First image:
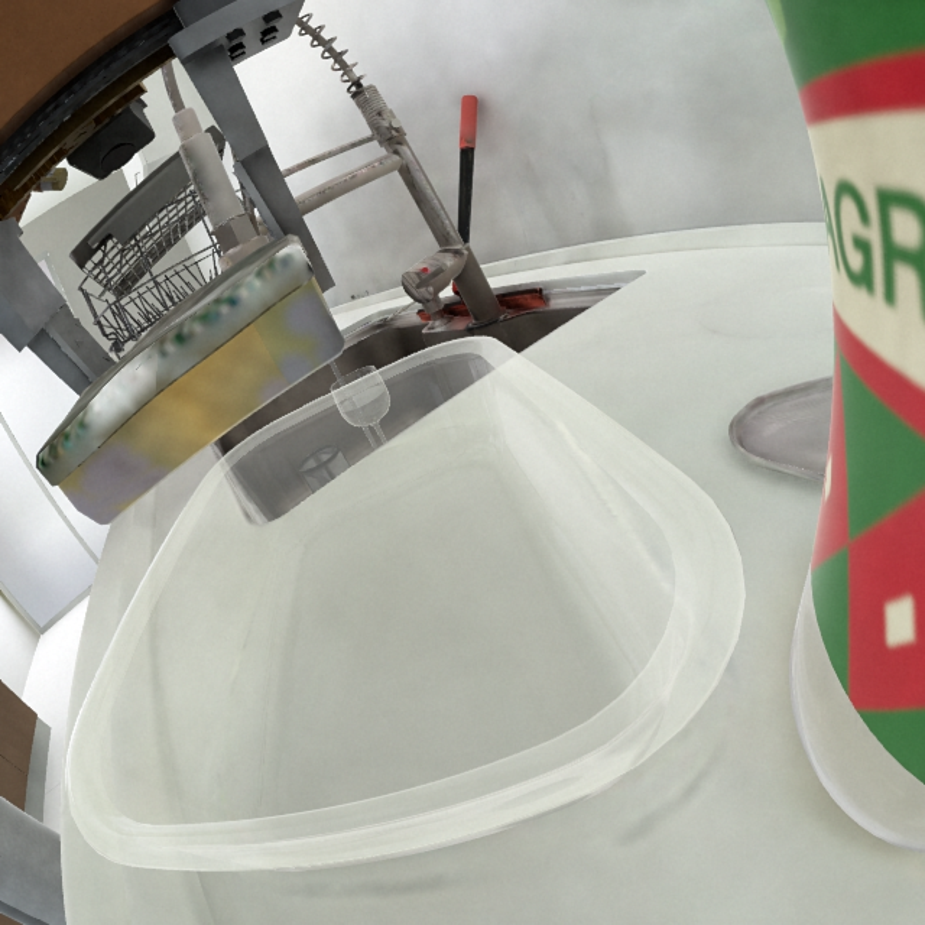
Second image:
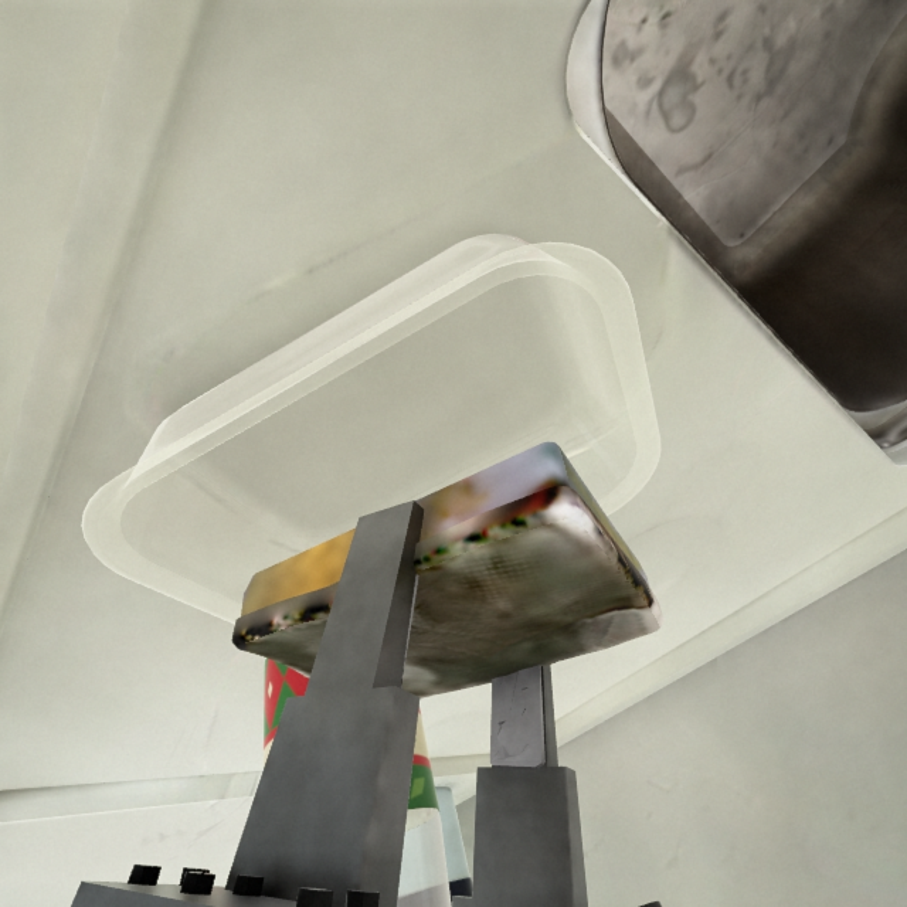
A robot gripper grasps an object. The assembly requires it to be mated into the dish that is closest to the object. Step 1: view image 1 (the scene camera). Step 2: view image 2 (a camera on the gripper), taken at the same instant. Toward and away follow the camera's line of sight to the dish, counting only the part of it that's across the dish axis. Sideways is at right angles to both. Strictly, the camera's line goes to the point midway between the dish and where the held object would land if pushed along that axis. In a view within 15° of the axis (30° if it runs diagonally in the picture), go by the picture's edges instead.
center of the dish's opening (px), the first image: x=323, y=480
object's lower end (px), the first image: x=229, y=368
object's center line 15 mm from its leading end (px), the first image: x=197, y=324
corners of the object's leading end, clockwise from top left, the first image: x=177, y=377, x=318, y=279, x=351, y=353, x=99, y=536
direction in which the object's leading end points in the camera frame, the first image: [0.39, 0.69, 0.61]
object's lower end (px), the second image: x=450, y=566
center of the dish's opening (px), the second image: x=410, y=507
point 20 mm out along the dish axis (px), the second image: x=421, y=554
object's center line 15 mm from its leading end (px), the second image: x=453, y=616
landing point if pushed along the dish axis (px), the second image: x=424, y=474
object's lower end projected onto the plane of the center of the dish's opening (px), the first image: x=293, y=477
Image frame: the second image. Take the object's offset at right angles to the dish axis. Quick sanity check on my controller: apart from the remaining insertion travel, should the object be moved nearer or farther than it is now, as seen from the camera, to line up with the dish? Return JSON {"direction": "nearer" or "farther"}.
{"direction": "farther"}
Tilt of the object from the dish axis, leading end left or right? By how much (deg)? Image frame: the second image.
11° right
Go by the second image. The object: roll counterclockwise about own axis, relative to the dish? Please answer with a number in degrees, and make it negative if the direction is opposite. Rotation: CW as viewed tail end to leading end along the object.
6
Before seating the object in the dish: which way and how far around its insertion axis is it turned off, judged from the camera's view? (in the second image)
counterclockwise 6°
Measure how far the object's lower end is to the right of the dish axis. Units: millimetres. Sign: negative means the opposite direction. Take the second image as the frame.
7.6
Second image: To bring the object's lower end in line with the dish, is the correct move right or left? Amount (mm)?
7.6 mm left
